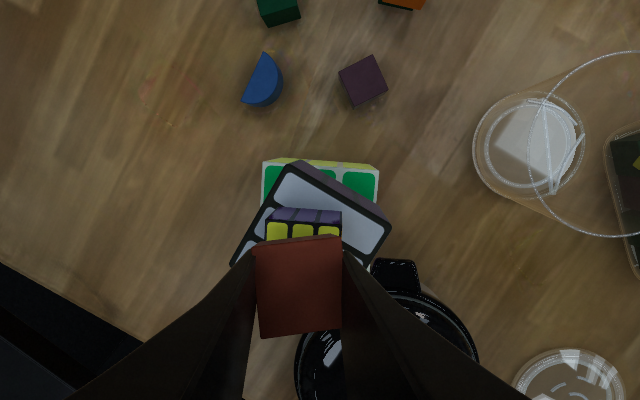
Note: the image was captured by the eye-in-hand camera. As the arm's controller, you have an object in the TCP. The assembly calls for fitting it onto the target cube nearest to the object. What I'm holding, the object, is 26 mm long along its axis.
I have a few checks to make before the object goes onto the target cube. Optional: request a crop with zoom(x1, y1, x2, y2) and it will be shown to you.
zoom(240, 160, 400, 320)
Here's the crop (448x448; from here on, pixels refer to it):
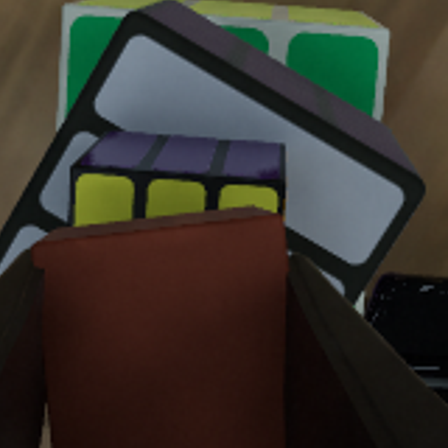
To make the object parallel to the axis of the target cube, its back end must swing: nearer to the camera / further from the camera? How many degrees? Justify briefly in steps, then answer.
If it were straight, the object would be seen about 21° from end-on
It's seen about 8° from end-on
Its back end leans 21 - 8 = 13° nearer to the camera, so its leading end points further from the camera
Answer: Further, 13°
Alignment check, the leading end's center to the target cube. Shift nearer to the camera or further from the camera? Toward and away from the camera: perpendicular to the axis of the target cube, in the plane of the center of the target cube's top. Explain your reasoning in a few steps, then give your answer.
Leading end at x=166, y=319, target cube at x=171, y=278
Gap along the axis ≈ 9.2 mm
Pushed straight on, it lands at x=173, y=295
Its miss has a component of 15.2 px further from the camera
Scale that way ≈ 7.22 px/mm
Offset = 15.2 / 7.22 = 2.1 mm
Answer: Nearer
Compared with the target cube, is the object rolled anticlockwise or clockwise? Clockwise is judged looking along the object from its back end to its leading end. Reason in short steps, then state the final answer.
Across its leading end, its midline runs from x=62, y=332 to x=267, y=306
Matched to the target cube, that would run from x=62, y=314 to x=268, y=324
So it's rolled about 10° anticlockwise
Answer: Anticlockwise
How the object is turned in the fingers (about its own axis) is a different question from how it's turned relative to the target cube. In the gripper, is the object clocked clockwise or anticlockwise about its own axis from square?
Anticlockwise
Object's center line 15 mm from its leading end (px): x=169, y=339
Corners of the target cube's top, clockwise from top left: x=69, y=164, x=287, y=181, x=271, y=389, x=60, y=372
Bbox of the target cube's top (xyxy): [60, 164, 287, 389]
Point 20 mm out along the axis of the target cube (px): x=153, y=332
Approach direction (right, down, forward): [0.05, -0.15, 0.99]
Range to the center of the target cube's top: 13.9 cm
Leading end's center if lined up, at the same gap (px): x=163, y=301
